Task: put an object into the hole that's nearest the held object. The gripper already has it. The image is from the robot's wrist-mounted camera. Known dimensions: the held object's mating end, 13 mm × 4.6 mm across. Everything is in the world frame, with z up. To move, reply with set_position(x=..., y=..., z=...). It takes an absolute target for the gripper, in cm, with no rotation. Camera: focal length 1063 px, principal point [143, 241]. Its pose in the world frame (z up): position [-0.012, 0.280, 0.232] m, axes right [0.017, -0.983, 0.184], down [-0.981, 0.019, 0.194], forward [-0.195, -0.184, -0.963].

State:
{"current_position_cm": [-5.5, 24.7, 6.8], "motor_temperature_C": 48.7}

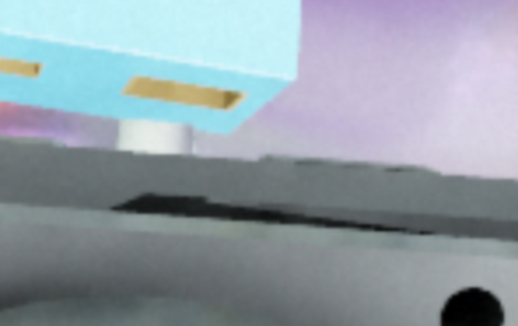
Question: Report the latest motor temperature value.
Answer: 48.7 C
